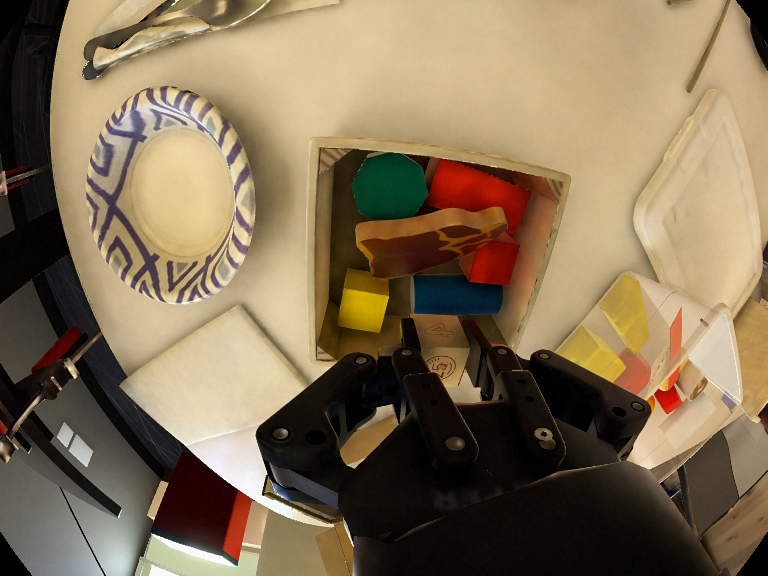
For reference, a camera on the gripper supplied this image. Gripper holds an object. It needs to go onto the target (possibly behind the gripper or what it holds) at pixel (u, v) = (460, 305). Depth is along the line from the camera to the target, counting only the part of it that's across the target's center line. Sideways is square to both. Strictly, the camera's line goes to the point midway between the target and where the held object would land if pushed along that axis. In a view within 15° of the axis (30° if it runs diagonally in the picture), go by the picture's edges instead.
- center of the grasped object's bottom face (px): (429, 334)
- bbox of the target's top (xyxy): [414, 297, 504, 313]
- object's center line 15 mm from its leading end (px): (433, 350)
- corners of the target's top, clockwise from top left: (414, 299), (504, 297), (501, 311), (414, 313)
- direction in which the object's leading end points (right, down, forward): [-0.04, -0.49, 0.87]
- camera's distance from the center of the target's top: 20.9 cm
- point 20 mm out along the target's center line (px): (467, 322)
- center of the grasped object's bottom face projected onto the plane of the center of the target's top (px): (423, 312)
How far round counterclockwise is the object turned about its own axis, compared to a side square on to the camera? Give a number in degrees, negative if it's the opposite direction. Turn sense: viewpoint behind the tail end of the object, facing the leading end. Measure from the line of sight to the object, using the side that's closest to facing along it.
-22
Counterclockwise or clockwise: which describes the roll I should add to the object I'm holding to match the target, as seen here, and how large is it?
Counterclockwise, 6°.
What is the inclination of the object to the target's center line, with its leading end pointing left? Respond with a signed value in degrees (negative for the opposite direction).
0
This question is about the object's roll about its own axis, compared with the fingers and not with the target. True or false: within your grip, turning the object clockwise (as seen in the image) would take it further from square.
True
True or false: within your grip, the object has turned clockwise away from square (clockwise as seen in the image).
True
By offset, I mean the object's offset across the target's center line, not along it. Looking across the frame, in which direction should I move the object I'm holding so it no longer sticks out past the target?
To the right.
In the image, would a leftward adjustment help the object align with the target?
No
